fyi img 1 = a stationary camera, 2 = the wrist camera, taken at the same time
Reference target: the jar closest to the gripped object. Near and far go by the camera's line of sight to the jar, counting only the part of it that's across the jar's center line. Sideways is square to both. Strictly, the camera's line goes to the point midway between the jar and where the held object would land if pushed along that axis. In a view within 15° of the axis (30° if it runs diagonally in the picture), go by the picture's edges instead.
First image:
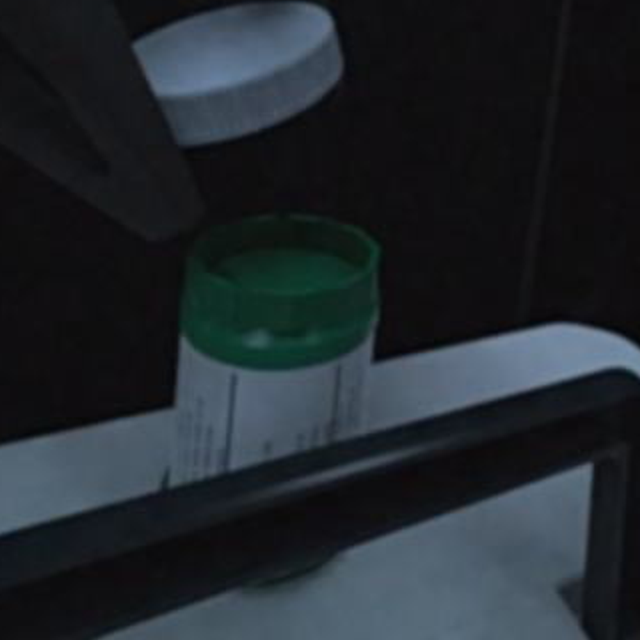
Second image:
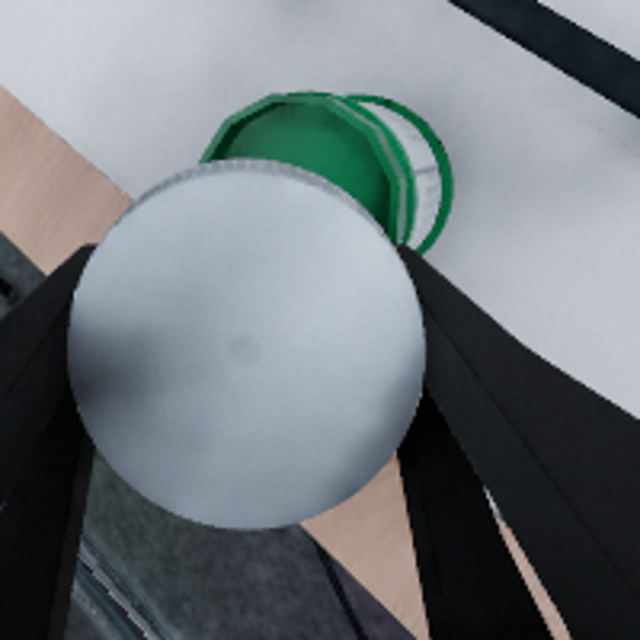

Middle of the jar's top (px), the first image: (287, 249)
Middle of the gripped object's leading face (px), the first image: (234, 85)
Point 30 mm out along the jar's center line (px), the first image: (301, 93)
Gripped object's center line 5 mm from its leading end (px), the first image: (228, 62)
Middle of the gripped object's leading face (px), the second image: (245, 324)
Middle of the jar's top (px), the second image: (291, 201)
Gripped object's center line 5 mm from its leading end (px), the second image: (245, 338)
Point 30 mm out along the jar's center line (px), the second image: (218, 219)
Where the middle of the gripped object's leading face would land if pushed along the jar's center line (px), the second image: (313, 283)
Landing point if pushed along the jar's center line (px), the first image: (221, 238)
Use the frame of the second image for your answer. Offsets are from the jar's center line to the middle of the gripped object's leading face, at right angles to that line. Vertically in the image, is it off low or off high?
Low
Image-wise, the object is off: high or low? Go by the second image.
Low
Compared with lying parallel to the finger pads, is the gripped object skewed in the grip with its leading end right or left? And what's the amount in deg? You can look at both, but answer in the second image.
Right, 1°
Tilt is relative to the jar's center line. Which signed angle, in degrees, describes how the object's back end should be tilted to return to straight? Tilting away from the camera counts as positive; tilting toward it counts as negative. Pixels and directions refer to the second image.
+17°
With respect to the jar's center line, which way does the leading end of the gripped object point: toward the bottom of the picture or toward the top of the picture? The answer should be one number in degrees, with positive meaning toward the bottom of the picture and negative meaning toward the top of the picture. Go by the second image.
-13
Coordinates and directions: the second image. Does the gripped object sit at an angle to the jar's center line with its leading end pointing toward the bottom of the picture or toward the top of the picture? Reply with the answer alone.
Up
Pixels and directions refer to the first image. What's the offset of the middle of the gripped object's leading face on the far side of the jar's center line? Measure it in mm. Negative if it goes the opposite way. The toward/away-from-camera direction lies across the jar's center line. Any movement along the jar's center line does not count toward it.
+5.0
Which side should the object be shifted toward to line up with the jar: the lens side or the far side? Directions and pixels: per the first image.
the lens side
